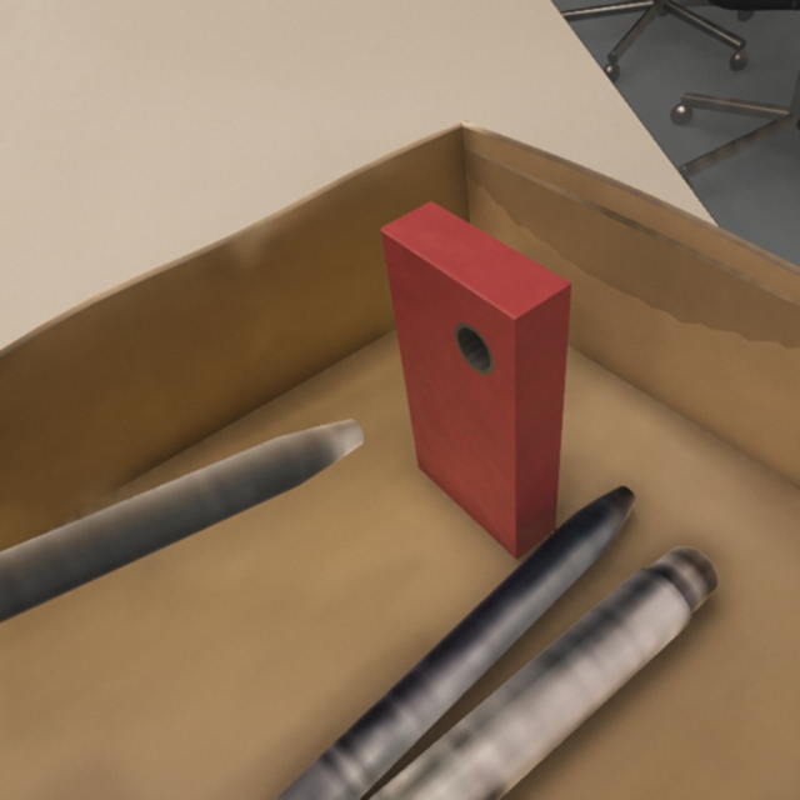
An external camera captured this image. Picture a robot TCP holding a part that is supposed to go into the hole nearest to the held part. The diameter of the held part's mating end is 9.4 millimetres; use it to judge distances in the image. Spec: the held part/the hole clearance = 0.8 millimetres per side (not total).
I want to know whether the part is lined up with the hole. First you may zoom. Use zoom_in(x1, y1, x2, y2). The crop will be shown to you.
zoom_in(190, 250, 560, 620)
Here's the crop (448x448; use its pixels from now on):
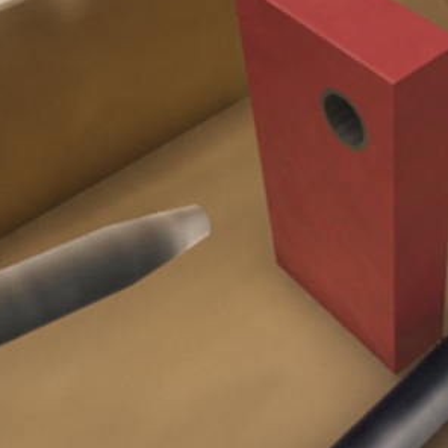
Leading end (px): (200, 220)
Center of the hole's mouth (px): (343, 120)
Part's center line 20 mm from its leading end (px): (100, 263)
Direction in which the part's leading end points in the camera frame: [0.80, -0.34, 0.50]
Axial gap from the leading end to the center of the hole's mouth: 33.3 mm
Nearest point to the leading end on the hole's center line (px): (199, 212)
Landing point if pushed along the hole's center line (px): (343, 128)
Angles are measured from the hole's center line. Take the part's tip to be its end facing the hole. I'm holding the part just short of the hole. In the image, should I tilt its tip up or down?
Up
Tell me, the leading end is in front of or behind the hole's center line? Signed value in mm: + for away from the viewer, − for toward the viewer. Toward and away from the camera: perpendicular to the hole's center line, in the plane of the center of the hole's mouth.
+1.9
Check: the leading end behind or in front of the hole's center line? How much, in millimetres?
1.9 mm behind
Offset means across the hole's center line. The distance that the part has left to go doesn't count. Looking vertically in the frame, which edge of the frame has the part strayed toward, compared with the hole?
The bottom edge
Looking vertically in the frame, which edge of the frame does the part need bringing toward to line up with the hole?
The top edge
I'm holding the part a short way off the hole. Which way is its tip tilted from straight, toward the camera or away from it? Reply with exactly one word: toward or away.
away
